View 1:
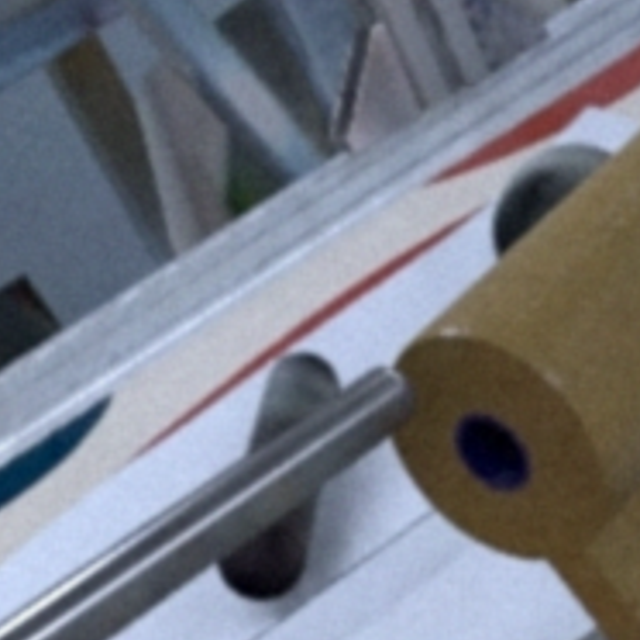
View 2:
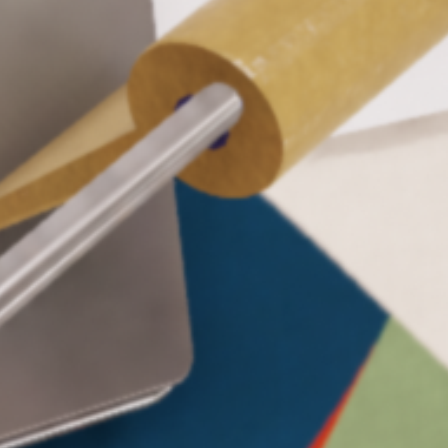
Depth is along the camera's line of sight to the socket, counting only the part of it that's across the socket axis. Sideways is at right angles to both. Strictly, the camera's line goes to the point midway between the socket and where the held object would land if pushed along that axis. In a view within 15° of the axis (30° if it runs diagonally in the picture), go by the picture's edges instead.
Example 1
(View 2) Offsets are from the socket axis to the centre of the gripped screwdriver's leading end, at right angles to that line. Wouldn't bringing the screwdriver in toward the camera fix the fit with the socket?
No

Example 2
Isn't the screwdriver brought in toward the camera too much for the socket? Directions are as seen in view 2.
Yes

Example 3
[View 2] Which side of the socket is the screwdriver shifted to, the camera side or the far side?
The camera side, 7.3 mm.

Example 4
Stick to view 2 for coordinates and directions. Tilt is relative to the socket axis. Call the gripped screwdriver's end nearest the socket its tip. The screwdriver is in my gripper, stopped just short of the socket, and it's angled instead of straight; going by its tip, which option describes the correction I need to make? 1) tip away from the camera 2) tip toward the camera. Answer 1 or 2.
2

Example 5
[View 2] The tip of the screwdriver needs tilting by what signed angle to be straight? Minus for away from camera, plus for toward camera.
+6°
